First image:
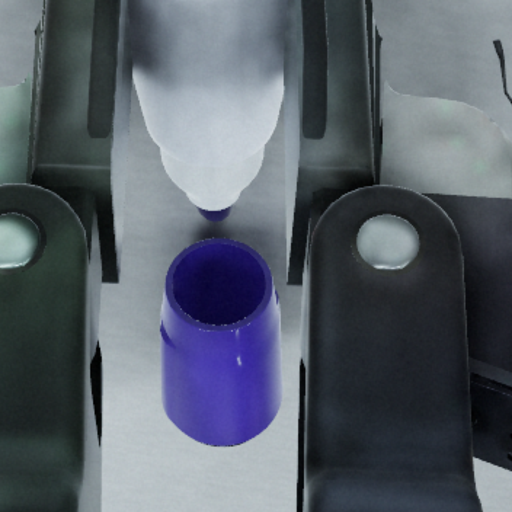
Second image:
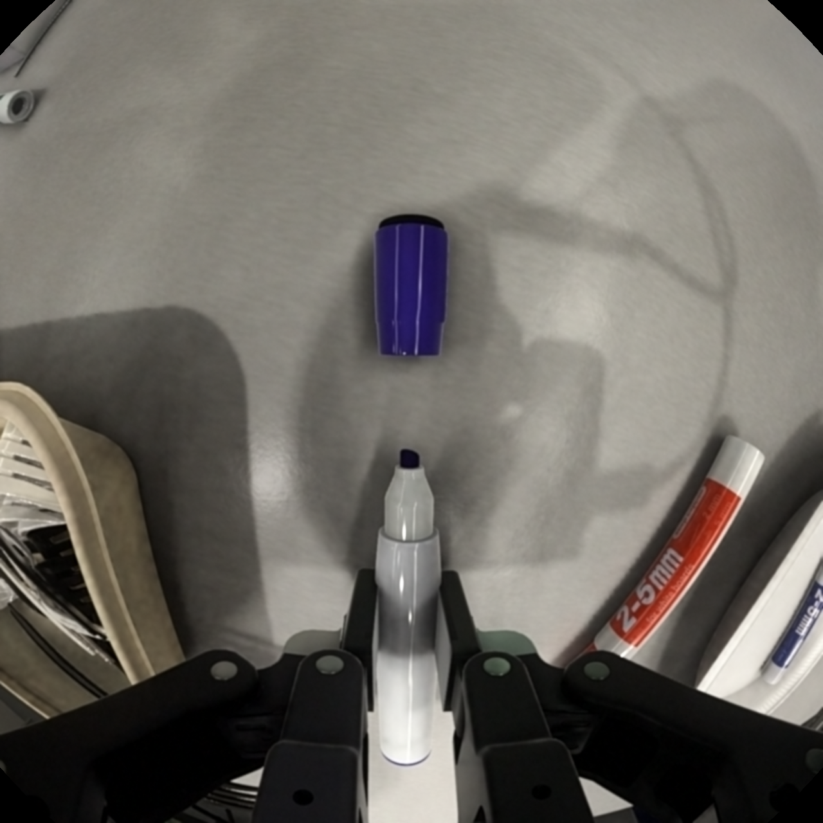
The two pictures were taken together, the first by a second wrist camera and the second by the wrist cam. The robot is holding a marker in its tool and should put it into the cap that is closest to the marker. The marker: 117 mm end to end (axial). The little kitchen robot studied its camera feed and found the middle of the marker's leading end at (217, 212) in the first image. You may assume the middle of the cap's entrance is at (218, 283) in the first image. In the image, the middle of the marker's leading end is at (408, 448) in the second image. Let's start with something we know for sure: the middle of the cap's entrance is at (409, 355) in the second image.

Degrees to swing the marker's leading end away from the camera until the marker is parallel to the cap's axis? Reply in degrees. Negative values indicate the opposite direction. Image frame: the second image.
-4
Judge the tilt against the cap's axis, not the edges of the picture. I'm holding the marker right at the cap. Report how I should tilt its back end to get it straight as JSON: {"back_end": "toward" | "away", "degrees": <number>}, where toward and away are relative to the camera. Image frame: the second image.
{"back_end": "away", "degrees": 4}
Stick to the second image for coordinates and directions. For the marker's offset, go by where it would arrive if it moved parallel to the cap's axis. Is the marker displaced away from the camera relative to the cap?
No
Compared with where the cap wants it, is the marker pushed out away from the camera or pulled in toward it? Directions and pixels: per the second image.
Pulled in
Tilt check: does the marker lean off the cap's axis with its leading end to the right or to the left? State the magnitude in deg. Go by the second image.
0°
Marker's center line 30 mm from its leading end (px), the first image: (213, 75)
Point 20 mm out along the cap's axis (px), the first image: (216, 199)
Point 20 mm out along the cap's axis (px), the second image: (408, 437)
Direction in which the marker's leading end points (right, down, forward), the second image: [0.01, -1.00, -0.09]
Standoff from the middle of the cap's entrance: 21.9 mm
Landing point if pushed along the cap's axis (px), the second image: (409, 355)
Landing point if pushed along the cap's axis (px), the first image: (220, 304)
